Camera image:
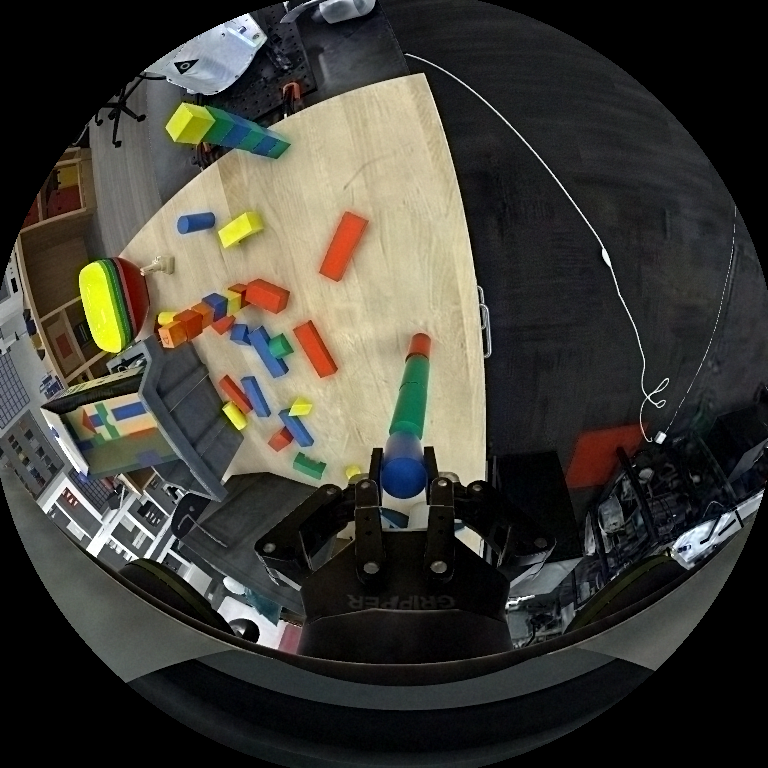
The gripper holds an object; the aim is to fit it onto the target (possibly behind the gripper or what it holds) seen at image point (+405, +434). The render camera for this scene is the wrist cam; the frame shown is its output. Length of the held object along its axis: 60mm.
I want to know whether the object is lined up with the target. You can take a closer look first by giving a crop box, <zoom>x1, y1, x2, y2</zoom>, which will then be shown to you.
<zoom>300, 380, 450, 530</zoom>
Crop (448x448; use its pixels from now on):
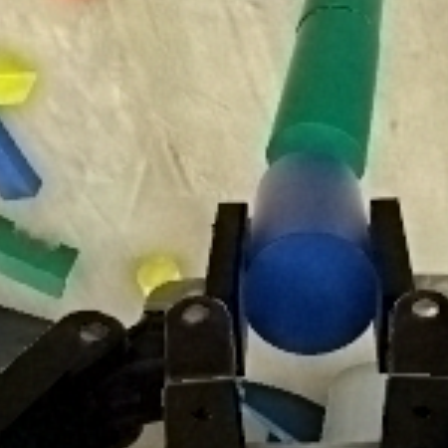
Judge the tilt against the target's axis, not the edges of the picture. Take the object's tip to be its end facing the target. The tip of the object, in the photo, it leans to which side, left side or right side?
left
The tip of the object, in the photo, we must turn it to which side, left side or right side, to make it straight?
right
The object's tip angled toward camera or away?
away
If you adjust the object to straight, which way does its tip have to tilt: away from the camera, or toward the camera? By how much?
Toward the camera, 28 degrees
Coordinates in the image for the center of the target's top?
(315, 162)
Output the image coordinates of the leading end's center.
(308, 200)
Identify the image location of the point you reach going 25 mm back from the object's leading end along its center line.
(309, 234)
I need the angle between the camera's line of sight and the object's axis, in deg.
20
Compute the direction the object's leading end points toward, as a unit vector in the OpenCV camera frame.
[0.06, -0.11, 0.99]
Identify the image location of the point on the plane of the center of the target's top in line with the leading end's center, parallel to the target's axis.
(316, 162)
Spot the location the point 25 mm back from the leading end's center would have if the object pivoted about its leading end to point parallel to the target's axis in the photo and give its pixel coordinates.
(294, 270)
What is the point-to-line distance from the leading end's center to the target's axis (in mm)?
0
